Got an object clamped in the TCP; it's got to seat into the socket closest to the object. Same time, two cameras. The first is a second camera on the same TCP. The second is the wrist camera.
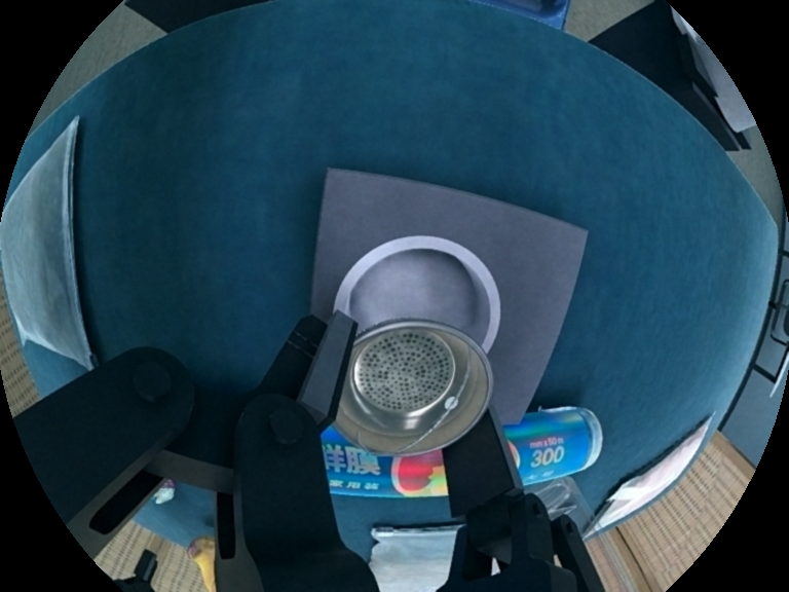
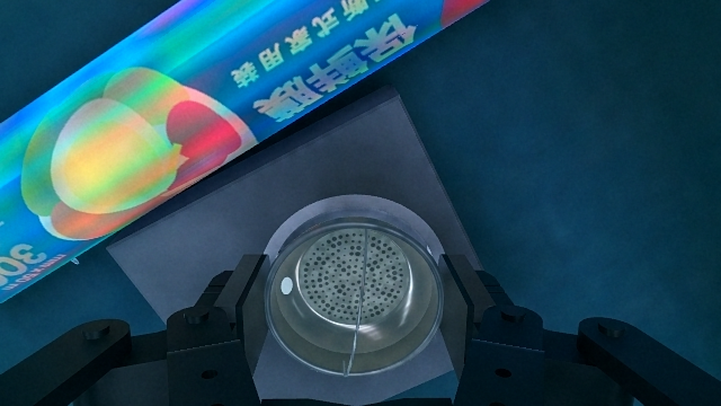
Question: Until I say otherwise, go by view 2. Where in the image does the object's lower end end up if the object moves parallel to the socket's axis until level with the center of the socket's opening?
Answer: (352, 251)
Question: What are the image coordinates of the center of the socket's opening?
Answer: (354, 283)
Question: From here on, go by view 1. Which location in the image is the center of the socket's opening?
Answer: (419, 323)
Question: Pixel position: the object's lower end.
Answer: (404, 373)
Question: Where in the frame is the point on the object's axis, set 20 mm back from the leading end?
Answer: (412, 412)
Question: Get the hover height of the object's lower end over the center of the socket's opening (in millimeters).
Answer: 18.4
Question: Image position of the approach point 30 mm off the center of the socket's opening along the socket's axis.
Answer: (433, 364)
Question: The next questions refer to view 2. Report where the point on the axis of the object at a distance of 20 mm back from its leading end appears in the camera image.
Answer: (354, 315)
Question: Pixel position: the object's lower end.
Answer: (353, 277)
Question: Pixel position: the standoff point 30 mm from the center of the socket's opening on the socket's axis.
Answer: (357, 335)
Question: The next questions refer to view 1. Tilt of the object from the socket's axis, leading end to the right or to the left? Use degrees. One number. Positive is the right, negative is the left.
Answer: -1
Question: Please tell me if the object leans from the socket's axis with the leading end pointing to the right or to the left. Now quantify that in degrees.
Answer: 1° left
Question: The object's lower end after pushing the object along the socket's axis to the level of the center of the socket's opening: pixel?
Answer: (401, 348)
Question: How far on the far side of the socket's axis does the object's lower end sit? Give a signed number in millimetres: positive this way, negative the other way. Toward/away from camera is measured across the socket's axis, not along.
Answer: 8.6
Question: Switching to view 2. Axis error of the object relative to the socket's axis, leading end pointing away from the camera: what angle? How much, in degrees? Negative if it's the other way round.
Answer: -1
